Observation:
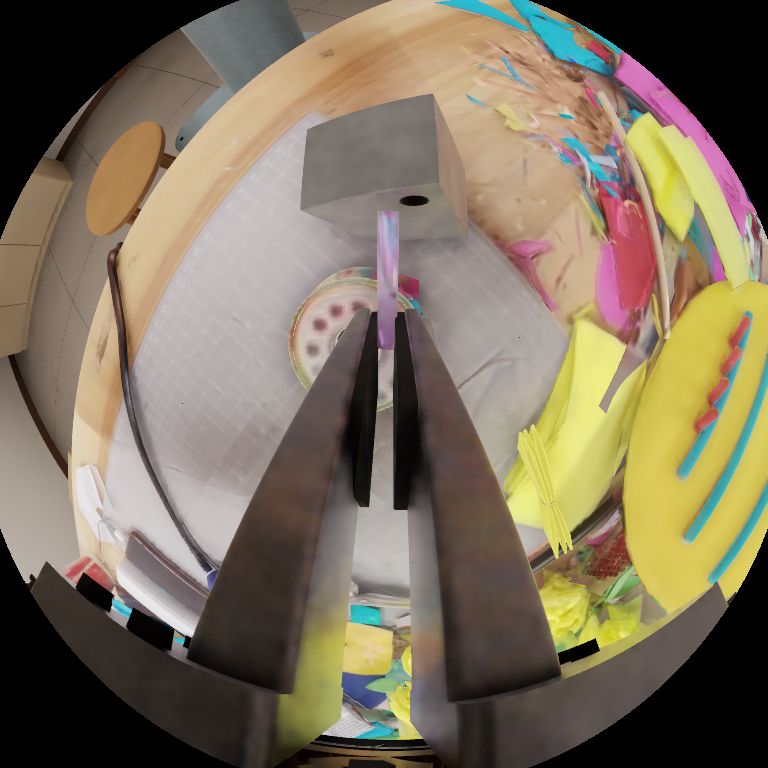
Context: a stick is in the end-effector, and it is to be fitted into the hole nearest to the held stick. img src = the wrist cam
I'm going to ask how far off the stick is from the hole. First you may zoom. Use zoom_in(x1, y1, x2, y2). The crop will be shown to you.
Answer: zoom_in(310, 170, 480, 340)
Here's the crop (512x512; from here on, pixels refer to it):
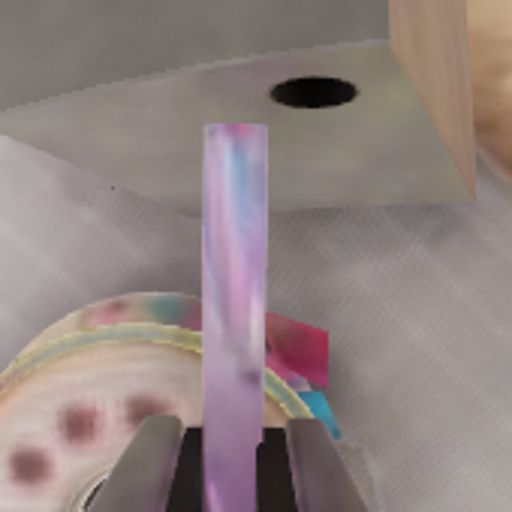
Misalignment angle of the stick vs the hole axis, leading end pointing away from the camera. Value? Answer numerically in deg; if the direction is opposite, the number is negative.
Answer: -14
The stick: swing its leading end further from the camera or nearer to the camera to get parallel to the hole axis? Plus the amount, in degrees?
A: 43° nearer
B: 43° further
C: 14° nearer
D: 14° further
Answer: D
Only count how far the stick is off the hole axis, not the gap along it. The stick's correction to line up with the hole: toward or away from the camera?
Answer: Away
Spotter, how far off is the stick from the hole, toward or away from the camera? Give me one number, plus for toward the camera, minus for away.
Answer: +2.6 mm
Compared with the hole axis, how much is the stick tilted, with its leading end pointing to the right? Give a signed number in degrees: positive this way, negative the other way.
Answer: +1
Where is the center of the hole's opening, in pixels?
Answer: (313, 93)
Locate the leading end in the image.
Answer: (235, 124)
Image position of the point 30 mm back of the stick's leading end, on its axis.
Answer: (232, 432)
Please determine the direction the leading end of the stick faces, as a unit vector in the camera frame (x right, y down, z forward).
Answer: [0.01, -0.88, -0.47]
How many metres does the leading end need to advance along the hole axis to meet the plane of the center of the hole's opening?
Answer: 0.0044 m
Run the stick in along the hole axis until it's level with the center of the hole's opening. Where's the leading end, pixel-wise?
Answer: (235, 82)
